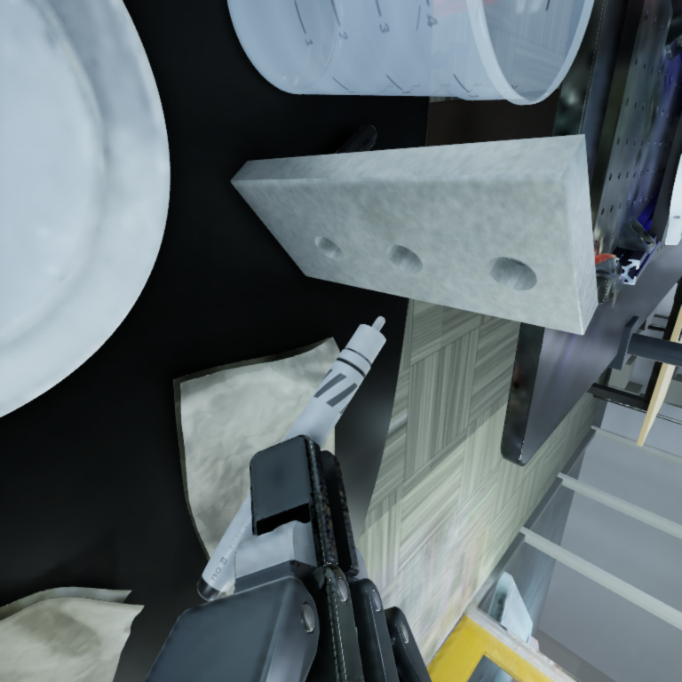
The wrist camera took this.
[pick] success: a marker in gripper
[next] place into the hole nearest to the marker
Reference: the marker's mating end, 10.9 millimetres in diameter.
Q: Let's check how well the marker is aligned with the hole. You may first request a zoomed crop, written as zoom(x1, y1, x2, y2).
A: zoom(250, 210, 460, 420)
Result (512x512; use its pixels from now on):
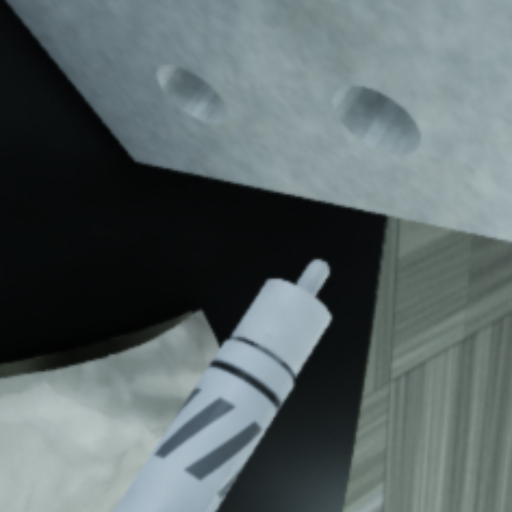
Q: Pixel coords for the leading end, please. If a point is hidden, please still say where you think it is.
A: x=323, y=262
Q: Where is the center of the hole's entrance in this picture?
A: x=376, y=121
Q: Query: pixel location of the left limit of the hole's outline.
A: x=333, y=93
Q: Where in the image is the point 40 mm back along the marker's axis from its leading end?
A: x=178, y=488
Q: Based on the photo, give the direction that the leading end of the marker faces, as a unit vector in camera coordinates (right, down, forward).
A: [0.53, -0.80, 0.27]
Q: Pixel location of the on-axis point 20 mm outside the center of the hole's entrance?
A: x=311, y=218
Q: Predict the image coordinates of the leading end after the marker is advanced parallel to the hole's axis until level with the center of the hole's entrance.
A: x=408, y=131
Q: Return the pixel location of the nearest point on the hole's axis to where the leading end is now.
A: x=291, y=248
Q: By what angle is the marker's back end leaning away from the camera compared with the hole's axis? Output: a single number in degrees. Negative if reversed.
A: 0.1
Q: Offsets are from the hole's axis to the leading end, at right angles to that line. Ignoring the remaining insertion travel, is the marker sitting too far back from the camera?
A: No.
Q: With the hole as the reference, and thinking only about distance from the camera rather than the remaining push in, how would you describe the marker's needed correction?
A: Further from the camera
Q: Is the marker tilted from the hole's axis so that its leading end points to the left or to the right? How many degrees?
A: Left, 0.5 deg
